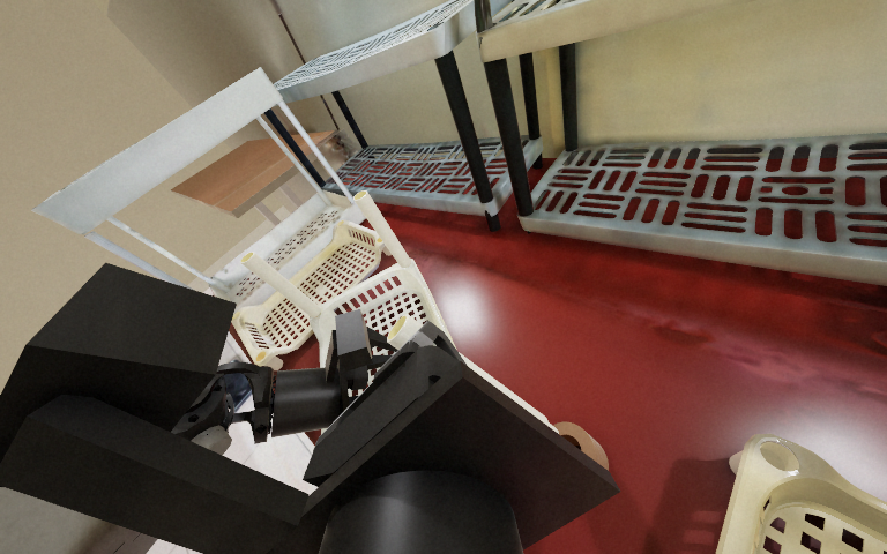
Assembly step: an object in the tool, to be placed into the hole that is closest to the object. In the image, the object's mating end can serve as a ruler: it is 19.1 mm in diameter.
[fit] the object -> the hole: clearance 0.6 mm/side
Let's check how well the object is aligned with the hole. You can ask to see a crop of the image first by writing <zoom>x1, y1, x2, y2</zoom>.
<zoom>510, 400, 630, 520</zoom>
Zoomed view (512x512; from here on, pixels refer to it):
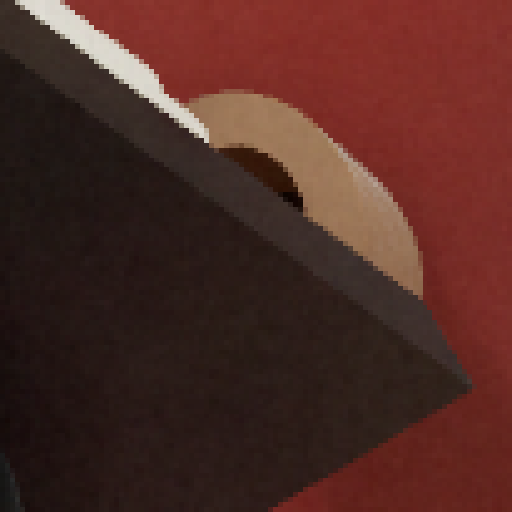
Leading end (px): (171, 154)
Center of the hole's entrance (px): (245, 207)
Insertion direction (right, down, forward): [0.59, 0.59, 0.55]
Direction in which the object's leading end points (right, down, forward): [0.74, 0.61, 0.27]
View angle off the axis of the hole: 20°
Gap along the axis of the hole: 29.2 mm
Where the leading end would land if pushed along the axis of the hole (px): (232, 198)

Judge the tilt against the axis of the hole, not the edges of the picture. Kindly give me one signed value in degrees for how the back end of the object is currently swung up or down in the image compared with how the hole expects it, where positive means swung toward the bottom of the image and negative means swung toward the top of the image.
-12°

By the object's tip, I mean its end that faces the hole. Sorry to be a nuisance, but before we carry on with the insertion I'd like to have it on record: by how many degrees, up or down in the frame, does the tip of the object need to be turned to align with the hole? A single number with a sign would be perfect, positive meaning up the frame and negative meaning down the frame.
+12°

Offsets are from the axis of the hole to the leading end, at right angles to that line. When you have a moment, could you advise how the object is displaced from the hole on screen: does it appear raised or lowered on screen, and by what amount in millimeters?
Raised, 1.8 mm

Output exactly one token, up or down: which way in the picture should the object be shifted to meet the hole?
down
